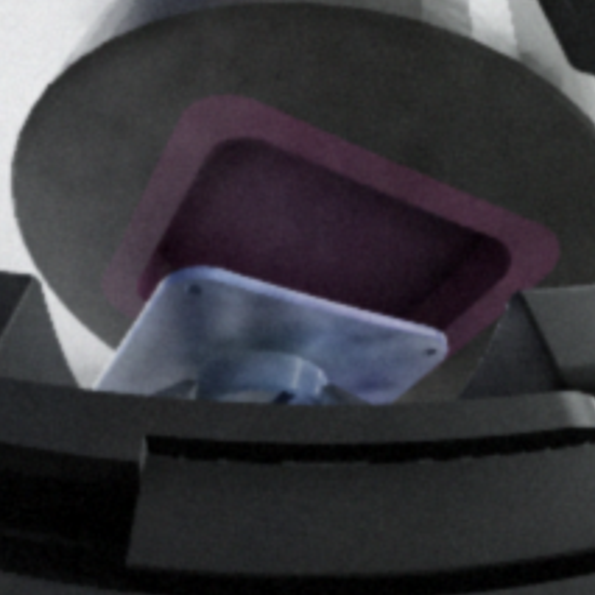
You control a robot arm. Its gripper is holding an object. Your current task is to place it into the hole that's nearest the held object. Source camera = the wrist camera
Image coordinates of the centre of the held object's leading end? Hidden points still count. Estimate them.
(261, 374)
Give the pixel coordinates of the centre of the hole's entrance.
(310, 285)
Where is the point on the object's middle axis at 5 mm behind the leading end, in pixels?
(260, 393)
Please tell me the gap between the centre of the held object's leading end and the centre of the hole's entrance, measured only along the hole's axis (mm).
13.8
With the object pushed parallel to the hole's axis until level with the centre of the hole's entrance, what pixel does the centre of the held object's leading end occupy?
(272, 327)
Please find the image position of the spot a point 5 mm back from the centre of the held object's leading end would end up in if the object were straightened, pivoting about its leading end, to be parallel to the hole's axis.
(256, 392)
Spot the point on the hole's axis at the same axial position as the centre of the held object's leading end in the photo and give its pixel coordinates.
(300, 336)
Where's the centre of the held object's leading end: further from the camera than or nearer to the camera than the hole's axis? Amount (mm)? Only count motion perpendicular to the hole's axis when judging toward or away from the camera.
19.7 mm further
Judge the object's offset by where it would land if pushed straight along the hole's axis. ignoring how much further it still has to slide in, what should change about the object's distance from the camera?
make it closer
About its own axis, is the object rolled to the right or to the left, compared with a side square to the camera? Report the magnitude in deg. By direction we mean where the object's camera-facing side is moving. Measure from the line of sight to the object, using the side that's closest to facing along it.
25° right
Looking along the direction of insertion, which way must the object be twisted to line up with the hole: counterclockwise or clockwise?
counterclockwise
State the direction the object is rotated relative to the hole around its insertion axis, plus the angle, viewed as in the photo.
clockwise, 2°
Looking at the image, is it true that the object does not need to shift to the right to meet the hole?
No
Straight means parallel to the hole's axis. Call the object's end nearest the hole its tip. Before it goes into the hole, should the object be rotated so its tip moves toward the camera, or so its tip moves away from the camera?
It should be rotated so its tip moves toward the camera.
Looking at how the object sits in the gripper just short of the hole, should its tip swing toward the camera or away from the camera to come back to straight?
Its tip should swing 2° toward the camera.
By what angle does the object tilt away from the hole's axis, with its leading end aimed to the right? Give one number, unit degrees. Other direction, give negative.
-10
